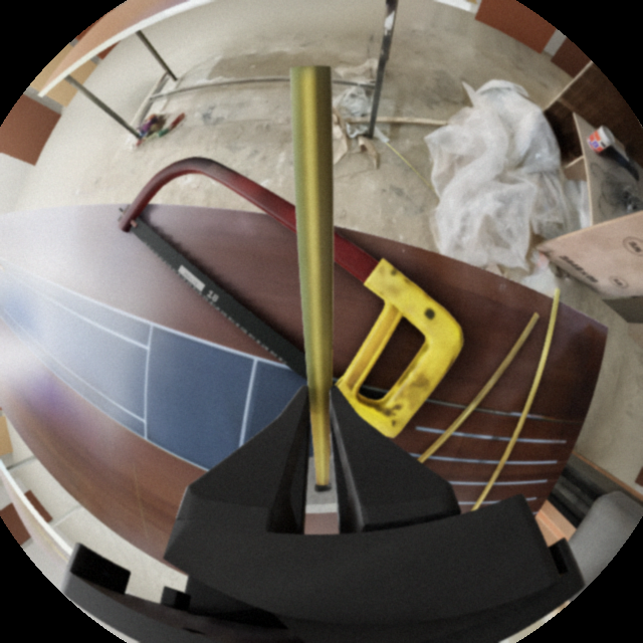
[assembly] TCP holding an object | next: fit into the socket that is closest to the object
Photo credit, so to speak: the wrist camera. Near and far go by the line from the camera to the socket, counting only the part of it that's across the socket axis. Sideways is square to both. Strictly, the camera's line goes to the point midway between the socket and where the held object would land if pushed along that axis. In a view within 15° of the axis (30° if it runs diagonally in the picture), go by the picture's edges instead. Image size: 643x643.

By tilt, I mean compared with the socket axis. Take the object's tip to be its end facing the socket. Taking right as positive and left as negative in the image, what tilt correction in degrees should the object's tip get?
7°
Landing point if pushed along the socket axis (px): [326, 489]
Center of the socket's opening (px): [323, 486]
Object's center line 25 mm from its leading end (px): [322, 472]
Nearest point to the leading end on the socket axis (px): [319, 479]
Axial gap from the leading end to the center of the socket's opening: 13.6 mm
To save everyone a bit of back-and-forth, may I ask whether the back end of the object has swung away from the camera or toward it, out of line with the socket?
Toward
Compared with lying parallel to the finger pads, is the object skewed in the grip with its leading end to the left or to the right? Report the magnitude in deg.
0°
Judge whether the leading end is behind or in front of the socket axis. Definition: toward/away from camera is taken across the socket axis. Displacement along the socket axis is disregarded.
In front
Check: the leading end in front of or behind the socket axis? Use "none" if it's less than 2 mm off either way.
In front
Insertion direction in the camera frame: [0.23, 0.88, 0.41]
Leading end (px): [322, 482]
